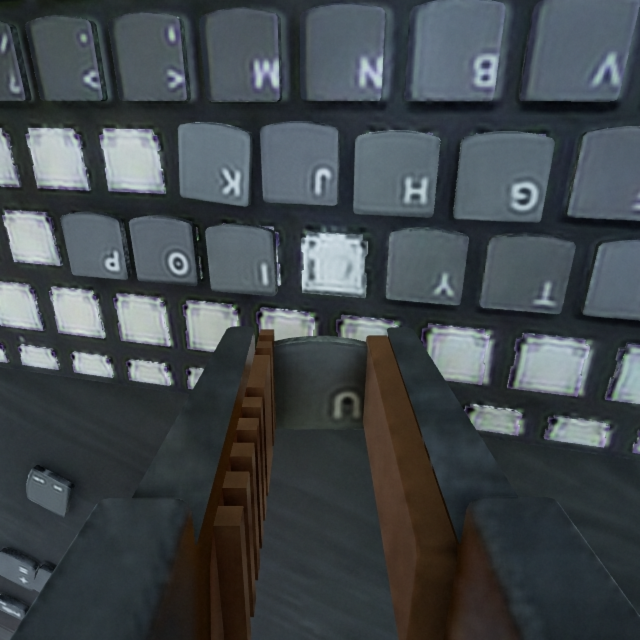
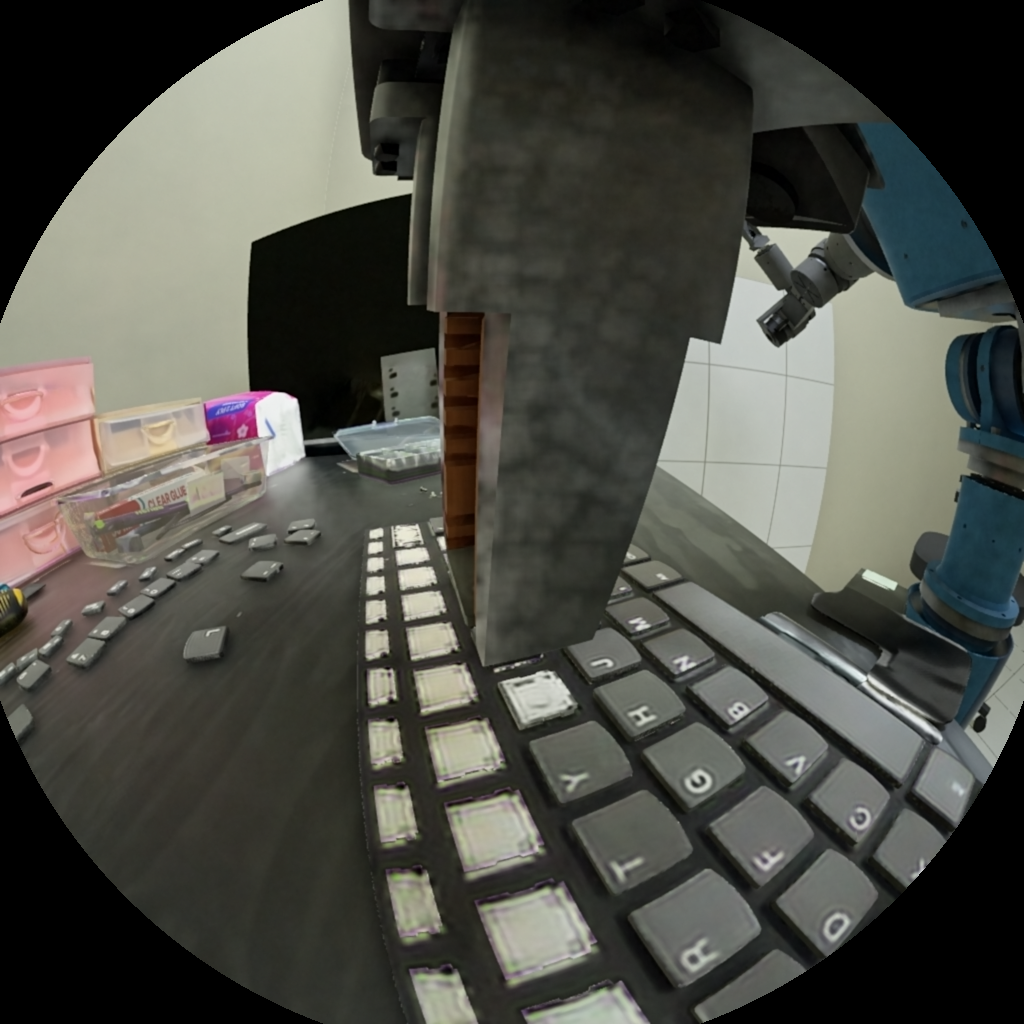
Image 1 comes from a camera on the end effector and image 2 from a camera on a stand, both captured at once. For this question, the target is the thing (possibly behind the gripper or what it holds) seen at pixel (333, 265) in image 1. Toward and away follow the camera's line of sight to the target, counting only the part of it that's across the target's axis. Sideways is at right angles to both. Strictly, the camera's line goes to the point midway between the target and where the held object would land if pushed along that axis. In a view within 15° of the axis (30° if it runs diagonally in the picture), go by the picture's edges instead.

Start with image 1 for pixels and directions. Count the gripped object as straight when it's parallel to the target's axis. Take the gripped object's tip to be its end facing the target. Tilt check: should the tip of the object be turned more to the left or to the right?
right

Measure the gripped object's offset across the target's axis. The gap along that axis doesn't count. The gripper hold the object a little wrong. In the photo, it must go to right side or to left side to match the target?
Left side

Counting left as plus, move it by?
8 mm

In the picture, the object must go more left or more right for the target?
More left

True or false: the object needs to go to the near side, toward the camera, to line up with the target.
True
